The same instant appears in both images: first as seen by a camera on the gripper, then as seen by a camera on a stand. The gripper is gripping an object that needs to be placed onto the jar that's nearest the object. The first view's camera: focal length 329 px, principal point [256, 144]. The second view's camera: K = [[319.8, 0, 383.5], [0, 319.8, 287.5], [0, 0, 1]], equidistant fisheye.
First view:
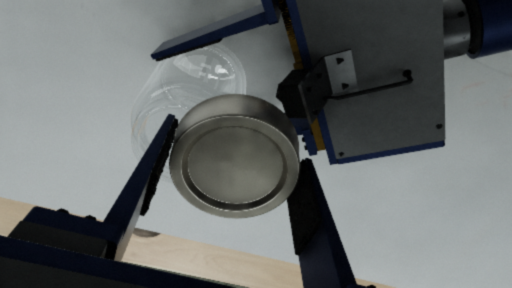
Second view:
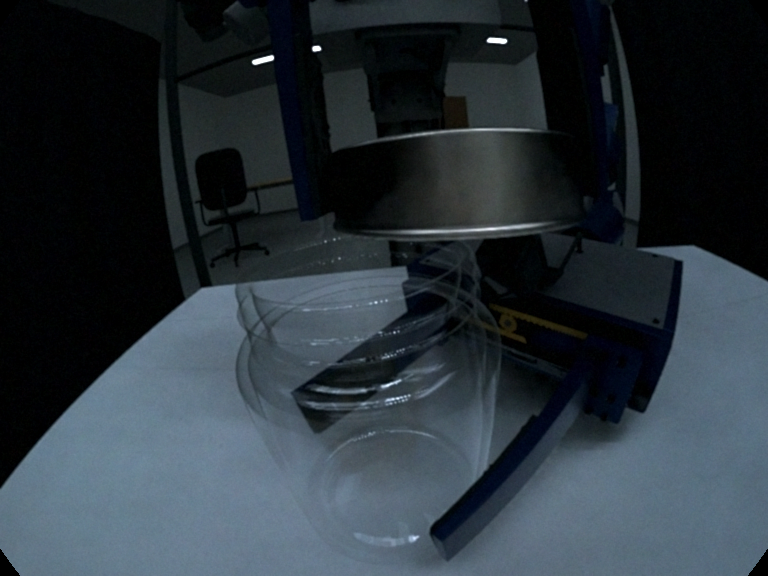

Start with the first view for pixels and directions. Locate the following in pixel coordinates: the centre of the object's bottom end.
[236, 150]
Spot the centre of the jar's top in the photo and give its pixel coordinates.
[181, 149]
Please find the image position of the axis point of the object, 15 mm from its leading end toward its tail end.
[235, 166]
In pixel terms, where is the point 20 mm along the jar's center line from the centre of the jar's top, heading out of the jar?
[175, 169]
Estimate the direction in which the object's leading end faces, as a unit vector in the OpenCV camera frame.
[-0.01, -0.54, 0.84]
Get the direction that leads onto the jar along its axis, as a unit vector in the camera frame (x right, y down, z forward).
[-0.01, -0.57, 0.82]
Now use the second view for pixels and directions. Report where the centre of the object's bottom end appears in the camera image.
[459, 212]
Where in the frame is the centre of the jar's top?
[353, 255]
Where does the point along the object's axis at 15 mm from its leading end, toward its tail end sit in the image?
[455, 161]
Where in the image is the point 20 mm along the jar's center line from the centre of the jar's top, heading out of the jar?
[342, 176]
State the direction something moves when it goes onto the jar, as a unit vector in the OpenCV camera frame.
[0.10, 0.92, 0.37]
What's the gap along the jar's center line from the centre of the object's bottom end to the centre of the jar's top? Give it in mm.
6.1 mm
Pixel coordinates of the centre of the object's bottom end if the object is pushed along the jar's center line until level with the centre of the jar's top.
[460, 232]
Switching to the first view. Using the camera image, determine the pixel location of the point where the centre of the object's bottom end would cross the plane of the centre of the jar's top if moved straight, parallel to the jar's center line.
[236, 145]
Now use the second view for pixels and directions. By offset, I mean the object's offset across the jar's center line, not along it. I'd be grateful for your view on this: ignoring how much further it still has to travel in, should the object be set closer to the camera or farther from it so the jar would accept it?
closer
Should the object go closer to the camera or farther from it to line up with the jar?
Closer
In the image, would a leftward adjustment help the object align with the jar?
Yes
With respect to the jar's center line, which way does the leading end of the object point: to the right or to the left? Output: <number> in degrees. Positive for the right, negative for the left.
1
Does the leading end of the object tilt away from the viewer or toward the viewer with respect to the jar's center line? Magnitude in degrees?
1 deg toward
